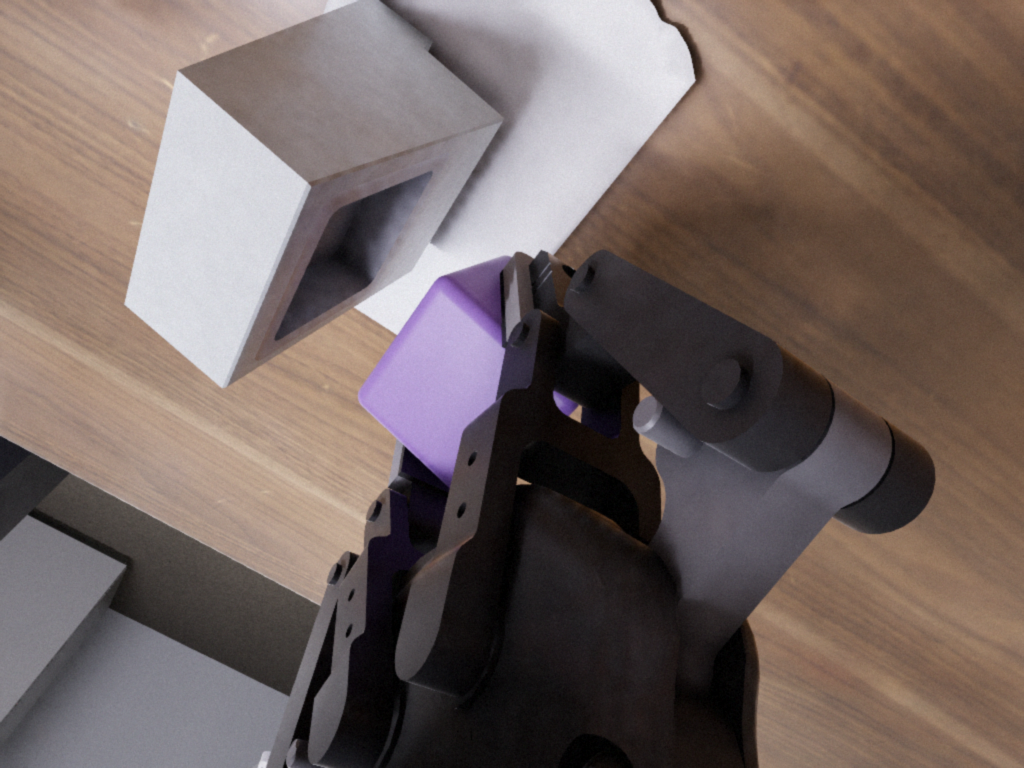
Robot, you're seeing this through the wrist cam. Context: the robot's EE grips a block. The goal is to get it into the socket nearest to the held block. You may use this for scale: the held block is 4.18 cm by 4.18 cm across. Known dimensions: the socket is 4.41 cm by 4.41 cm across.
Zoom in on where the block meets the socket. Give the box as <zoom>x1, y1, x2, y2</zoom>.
<zoom>270, 110, 620, 460</zoom>
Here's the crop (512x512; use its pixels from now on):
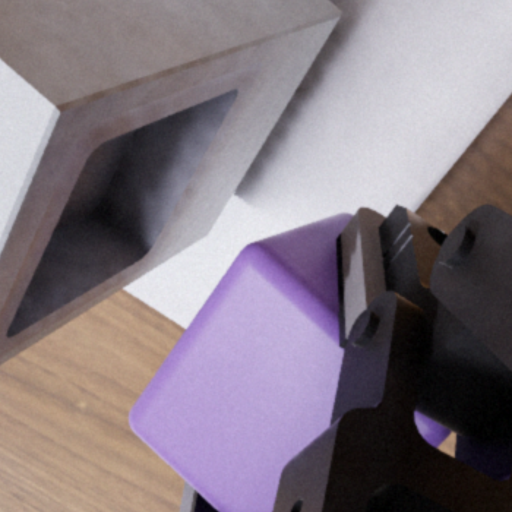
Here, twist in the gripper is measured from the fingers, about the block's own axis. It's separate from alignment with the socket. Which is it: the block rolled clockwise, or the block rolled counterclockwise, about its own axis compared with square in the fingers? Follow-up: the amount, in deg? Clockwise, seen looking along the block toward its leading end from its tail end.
Clockwise, 0.8°
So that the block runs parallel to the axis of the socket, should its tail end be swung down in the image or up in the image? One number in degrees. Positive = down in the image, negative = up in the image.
-1.7
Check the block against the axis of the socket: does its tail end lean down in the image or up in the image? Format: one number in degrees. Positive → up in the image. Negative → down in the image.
-1.7
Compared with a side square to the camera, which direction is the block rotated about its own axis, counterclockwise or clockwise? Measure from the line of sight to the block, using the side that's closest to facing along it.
Counterclockwise
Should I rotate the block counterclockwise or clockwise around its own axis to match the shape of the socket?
Counterclockwise
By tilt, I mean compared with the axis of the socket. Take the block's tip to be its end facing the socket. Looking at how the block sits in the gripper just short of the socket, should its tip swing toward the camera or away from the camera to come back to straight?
Its tip should swing 4.4° toward the camera.
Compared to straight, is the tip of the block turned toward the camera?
No
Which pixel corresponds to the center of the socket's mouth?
(125, 211)
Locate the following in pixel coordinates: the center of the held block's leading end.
(237, 307)
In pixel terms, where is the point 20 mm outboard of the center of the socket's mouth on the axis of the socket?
(211, 285)
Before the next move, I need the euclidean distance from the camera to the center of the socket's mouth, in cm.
17.1 cm
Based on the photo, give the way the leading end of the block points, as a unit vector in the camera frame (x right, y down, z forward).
[-0.74, -0.67, 0.07]
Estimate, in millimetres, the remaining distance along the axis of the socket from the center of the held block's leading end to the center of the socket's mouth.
25.8 mm
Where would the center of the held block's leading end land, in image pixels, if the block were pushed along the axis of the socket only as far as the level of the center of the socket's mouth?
(126, 211)
